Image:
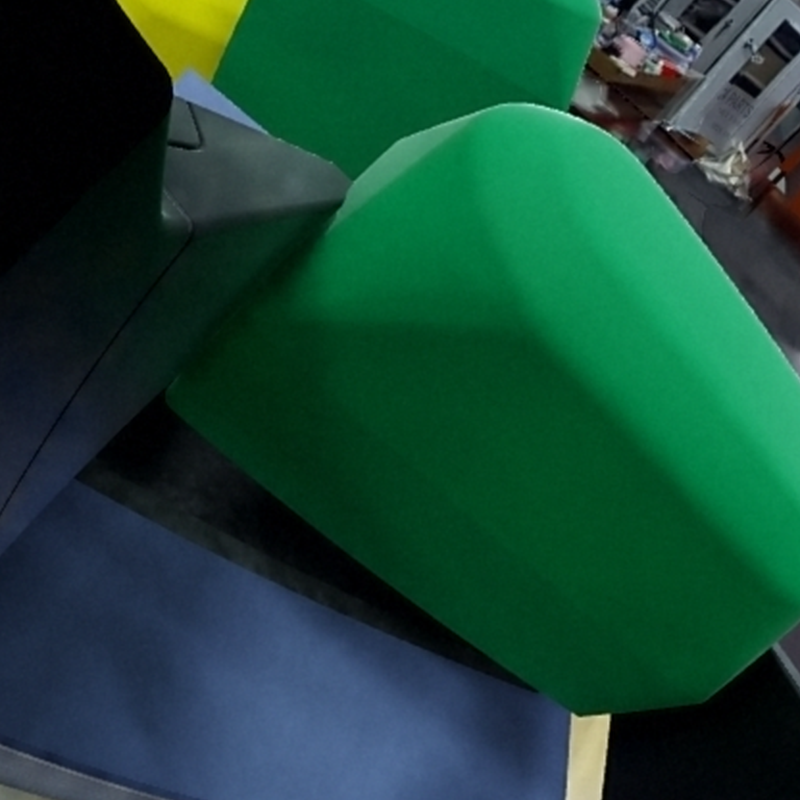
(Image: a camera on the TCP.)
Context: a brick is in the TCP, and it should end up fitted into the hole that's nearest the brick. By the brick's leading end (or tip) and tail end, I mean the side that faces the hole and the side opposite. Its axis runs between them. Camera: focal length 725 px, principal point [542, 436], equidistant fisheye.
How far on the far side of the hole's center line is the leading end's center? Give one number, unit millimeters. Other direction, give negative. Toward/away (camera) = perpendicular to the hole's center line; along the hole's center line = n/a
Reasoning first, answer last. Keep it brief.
Leading end at [446, 482], hole at [369, 470]
Gap along the axis ≈ 9.1 mm
Pushed straight in, it lands at [395, 501]
Its miss has a component of 14.2 px away from the camera
Scale that way ≈ 5.6 px/mm
Offset = 14.2 / 5.6 = 2.5 mm
=> +2.5
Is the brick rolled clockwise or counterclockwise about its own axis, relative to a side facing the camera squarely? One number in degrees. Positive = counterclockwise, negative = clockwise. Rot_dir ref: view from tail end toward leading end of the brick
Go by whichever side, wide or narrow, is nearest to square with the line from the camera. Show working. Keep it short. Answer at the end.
Across its leading end, its midline runs from [242, 298] to [607, 619]
Square to the camera, that would run from [348, 244] to [552, 717]
So it's rolled about 34° counterclockwise
=> +34
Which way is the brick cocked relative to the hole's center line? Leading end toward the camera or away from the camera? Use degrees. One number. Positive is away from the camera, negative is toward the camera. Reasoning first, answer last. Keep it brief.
If it were straight, the brick would be seen about 49° from end-on
It's seen about 44° from end-on
Its tail end leans 49 - 44 = 5° toward the camera, so its leading end points away from the camera
=> +5
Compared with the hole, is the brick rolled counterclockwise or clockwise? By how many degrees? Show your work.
Across its leading end, its midline runs from [242, 298] to [607, 619]
Matched to the hole, that would run from [211, 347] to [613, 573]
So it's rolled about 13° clockwise
=> Clockwise, 13°
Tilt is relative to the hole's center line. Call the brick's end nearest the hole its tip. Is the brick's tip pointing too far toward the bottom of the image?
Yes
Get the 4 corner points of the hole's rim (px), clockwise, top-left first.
[203, 227], [537, 476], [520, 670], [89, 458]
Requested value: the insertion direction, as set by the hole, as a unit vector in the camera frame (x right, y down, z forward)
[-0.79, 0.30, 0.53]
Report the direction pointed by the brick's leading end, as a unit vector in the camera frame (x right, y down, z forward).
[-0.72, 0.32, 0.61]
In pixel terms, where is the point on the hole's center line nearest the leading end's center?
[419, 450]
